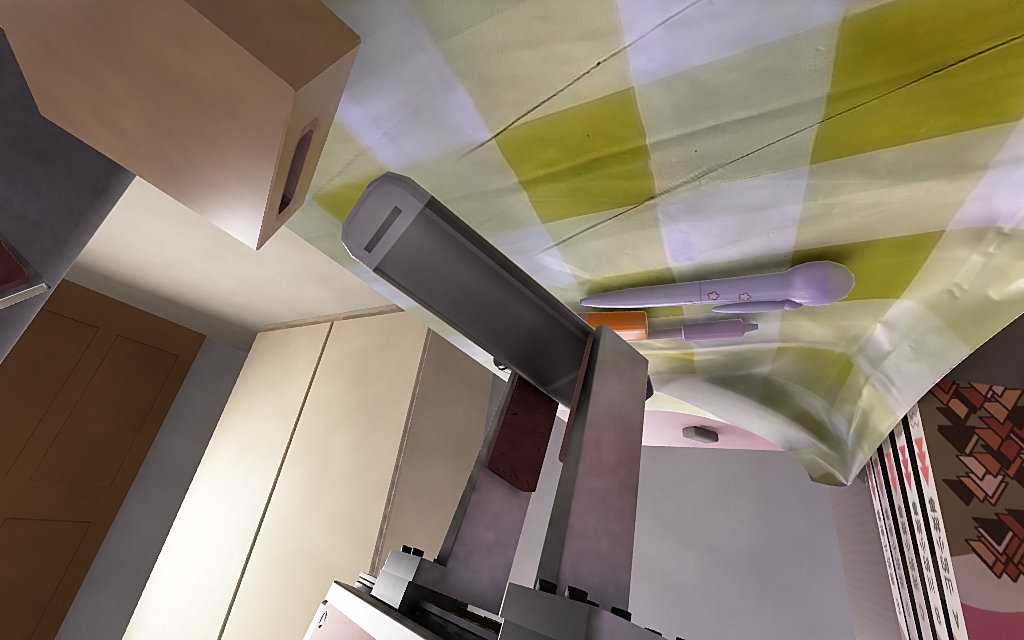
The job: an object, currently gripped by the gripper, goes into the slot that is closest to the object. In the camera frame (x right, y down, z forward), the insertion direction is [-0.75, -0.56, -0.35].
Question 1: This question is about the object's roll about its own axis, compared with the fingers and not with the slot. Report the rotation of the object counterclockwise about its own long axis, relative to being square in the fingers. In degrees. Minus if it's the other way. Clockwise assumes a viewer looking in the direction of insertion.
-14
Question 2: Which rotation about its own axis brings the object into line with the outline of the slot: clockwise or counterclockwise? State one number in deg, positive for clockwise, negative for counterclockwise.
-15
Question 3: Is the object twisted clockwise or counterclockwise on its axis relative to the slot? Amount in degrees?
clockwise, 15°
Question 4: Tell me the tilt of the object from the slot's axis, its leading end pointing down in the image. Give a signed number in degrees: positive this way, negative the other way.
-1
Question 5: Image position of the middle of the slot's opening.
[294, 175]
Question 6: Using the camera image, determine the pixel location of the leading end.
[357, 203]
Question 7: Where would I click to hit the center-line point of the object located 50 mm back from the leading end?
[493, 306]
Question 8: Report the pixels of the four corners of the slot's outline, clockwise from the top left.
[297, 140], [316, 124], [291, 202], [276, 217]
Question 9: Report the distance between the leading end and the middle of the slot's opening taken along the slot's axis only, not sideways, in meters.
0.015 m
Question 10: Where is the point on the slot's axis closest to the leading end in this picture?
[347, 214]
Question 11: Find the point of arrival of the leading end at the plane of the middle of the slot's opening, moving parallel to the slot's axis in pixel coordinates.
[305, 165]
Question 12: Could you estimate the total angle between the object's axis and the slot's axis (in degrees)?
1°
